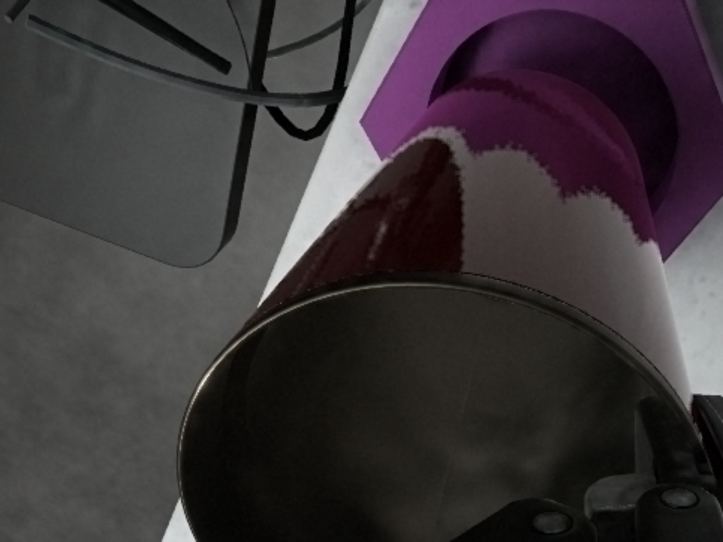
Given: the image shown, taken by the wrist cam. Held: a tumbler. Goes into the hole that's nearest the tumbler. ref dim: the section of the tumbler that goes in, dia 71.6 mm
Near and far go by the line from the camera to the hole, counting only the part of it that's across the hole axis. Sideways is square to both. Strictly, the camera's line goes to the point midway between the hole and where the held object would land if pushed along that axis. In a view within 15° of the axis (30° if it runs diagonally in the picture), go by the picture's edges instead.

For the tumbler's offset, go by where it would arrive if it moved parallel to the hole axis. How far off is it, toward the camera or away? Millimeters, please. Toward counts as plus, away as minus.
-11 mm
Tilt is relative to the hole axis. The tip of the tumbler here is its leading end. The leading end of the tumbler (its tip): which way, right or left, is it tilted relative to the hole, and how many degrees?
Left, 3°
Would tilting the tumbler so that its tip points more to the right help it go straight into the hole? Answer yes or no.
yes
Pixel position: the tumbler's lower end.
[521, 193]
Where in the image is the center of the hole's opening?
[549, 145]
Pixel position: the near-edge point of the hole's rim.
[599, 20]
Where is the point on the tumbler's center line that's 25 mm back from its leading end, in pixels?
[512, 229]
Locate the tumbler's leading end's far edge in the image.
[482, 293]
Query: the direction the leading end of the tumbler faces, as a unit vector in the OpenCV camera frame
[0.08, -0.58, 0.81]
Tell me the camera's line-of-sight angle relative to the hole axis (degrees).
20
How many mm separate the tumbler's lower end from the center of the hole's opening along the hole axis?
14 mm
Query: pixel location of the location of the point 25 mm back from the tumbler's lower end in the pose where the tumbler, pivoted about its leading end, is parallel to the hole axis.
[506, 229]
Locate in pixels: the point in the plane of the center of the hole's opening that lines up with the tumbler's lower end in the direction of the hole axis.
[527, 176]
